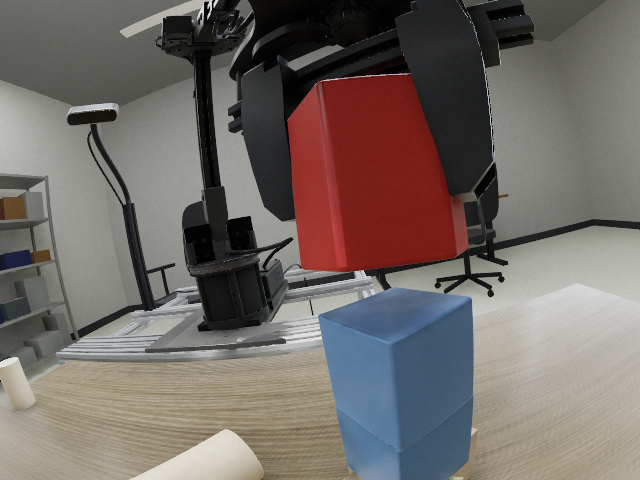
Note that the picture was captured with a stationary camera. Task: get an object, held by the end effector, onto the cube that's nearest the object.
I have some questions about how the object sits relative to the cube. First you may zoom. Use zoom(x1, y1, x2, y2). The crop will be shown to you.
zoom(180, 50, 530, 400)
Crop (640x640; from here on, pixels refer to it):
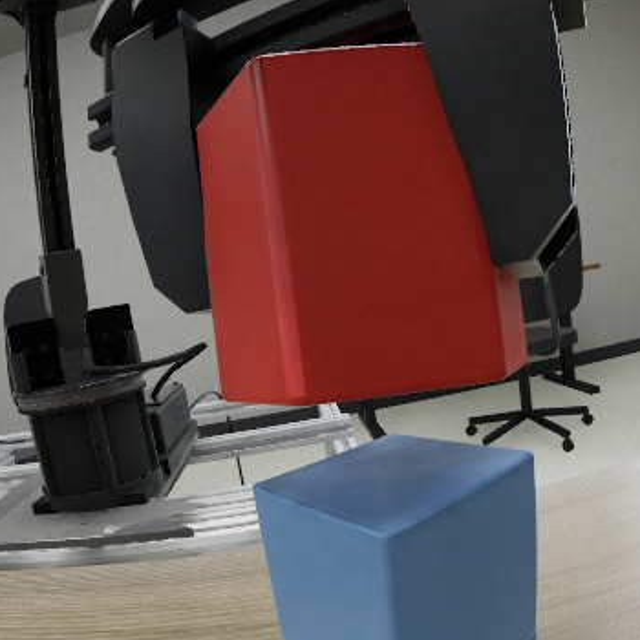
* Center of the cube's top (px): (389, 469)
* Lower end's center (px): (379, 384)
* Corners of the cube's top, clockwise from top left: (246, 483), (391, 428), (537, 448), (384, 536)
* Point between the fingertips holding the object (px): (371, 293)
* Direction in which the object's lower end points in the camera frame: [0.12, 0.99, -0.02]
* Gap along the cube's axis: 11.9 mm
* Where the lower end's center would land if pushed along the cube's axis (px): (390, 464)
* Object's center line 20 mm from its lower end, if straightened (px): (354, 242)
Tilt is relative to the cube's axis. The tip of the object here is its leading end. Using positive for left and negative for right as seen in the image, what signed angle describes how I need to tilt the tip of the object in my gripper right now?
-3°
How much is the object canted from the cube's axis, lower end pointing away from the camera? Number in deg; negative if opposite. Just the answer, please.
-7
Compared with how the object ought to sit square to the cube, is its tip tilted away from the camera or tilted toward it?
Toward it
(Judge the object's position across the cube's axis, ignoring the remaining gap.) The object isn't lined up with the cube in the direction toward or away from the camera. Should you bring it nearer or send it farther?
Nearer
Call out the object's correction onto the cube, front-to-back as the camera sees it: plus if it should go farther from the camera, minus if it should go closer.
-1.9 mm
